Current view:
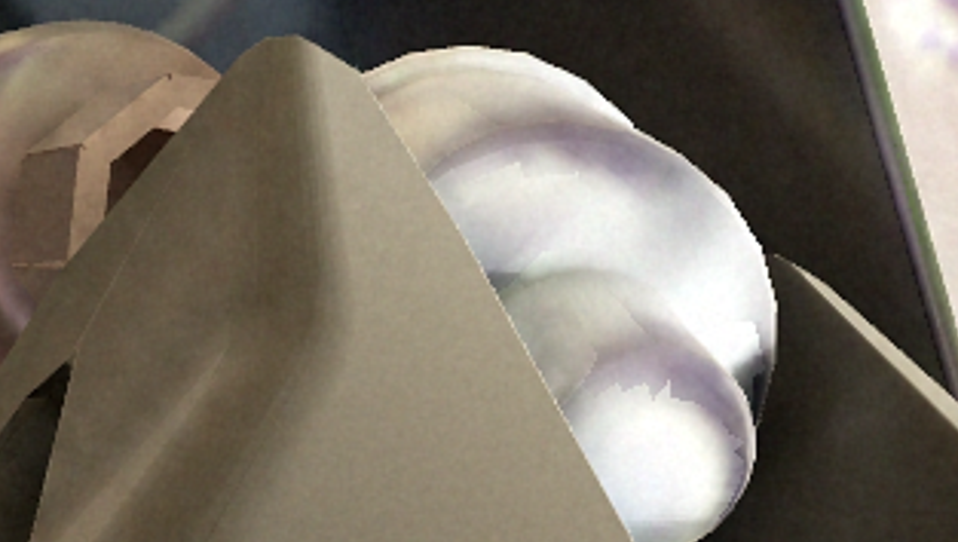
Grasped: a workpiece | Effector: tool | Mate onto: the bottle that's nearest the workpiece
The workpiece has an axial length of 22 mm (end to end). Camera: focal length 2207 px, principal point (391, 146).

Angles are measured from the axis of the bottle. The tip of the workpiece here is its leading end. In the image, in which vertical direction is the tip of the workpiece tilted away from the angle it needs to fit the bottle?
Up
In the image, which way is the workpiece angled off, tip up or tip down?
Tip up
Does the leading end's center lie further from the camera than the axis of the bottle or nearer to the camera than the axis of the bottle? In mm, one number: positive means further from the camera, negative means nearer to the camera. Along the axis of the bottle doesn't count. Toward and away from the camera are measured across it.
3.5
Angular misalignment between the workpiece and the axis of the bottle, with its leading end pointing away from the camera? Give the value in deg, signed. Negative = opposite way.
13
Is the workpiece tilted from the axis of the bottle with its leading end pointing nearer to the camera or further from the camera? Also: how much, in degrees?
further, 13°
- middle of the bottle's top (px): (208, 220)
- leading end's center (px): (453, 274)
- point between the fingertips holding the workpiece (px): (440, 278)
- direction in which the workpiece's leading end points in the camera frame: [-0.23, -0.19, 0.95]
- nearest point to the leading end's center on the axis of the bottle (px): (363, 207)
